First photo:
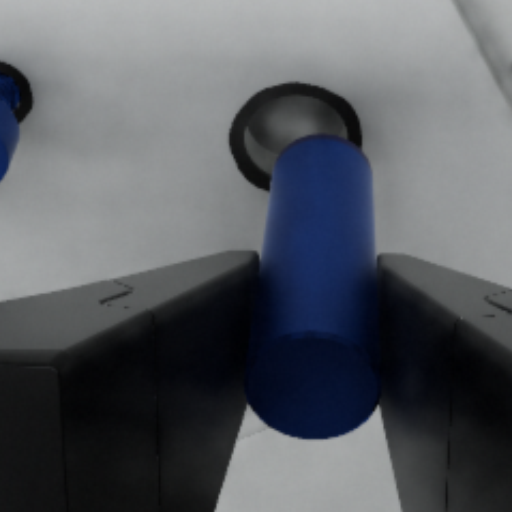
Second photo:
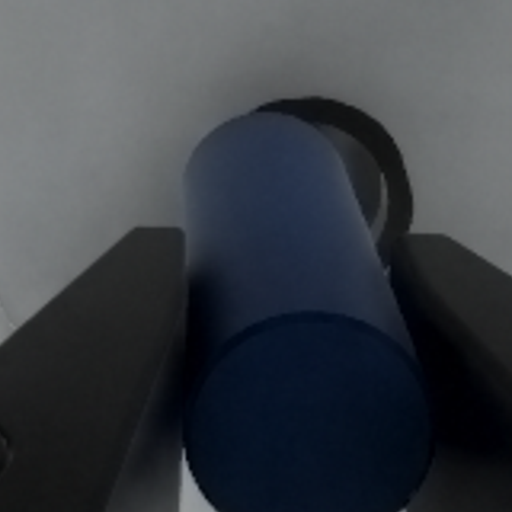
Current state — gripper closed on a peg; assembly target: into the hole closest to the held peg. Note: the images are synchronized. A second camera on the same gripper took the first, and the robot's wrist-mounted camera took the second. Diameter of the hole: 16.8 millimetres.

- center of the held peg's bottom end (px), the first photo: [322, 176]
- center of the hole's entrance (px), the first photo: [295, 140]
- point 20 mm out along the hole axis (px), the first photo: [297, 212]
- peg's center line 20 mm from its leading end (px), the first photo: [319, 247]
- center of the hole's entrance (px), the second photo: [304, 204]
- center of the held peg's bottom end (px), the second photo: [264, 191]
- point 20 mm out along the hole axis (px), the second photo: [310, 257]
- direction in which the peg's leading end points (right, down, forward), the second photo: [0.01, -0.18, 0.98]
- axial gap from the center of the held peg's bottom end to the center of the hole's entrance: 6.7 mm
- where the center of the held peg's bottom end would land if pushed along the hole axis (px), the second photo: [264, 176]
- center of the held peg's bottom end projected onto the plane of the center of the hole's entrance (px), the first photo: [321, 153]

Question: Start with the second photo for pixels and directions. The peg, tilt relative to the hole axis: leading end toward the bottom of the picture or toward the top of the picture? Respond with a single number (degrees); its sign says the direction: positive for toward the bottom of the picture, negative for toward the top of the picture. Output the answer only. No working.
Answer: -4.5

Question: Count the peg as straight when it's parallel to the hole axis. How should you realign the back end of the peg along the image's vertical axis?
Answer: Tilt it up

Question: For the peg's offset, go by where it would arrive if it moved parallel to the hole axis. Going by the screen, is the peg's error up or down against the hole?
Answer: The error is up on the screen.

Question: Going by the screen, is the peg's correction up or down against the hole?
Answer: The correction is down on the screen.

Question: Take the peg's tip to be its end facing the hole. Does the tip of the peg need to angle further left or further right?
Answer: Further right

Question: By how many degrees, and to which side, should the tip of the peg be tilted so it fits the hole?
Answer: 3.3° to the right

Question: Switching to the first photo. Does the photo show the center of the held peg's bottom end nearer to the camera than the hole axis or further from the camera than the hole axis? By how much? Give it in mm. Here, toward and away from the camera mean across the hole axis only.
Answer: further, 2.9 mm
